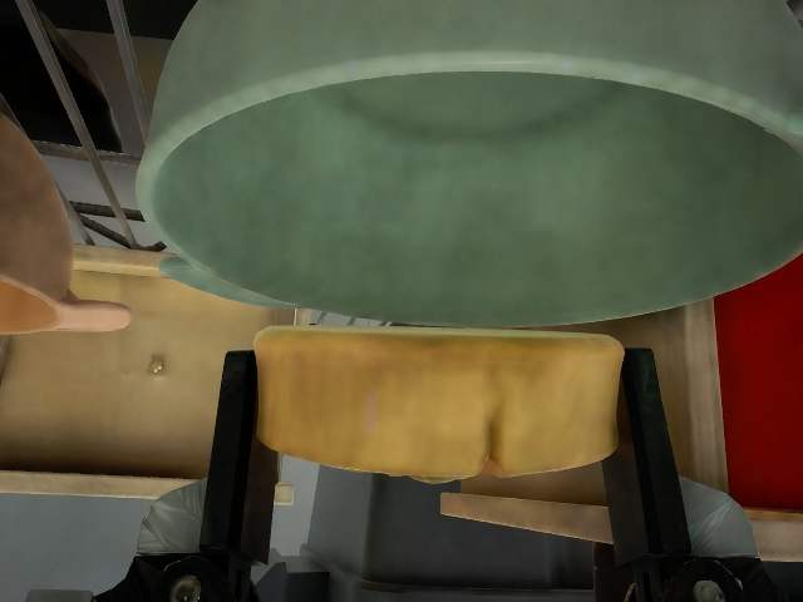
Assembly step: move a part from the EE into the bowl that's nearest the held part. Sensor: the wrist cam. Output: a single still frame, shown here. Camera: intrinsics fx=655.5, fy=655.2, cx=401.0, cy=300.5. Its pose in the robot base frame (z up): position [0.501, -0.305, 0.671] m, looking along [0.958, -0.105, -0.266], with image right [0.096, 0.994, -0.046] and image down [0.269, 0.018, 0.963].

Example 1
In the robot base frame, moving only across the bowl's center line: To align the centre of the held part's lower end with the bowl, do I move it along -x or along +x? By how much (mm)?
-x, 13.6 mm
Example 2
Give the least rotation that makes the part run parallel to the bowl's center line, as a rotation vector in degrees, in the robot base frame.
[0, -14, 0]
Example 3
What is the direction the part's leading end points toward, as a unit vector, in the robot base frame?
[-0.24, 0.01, -0.97]
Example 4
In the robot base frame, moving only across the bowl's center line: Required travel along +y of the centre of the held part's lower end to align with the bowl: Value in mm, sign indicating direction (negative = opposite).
5.7
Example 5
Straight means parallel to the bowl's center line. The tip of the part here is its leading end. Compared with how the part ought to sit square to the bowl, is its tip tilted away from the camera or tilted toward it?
Toward it
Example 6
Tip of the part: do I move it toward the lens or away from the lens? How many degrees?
Away from the lens, 14°
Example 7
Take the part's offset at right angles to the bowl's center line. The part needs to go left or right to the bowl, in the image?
Right
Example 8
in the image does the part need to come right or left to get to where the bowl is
right
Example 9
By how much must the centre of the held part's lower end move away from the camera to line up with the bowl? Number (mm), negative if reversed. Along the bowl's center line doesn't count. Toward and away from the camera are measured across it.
-13.8
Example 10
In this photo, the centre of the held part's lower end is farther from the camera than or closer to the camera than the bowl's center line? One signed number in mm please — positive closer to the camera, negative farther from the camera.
-13.8
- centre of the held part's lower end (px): (436, 329)
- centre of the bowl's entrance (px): (465, 252)
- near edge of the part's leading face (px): (432, 334)
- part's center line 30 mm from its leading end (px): (433, 475)
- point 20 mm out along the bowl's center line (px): (463, 355)
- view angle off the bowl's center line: 70 degrees
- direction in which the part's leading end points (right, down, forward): [0.03, -1.00, 0.02]
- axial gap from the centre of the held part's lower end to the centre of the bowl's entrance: 12.2 mm
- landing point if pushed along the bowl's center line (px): (438, 273)
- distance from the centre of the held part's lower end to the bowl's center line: 14.8 mm
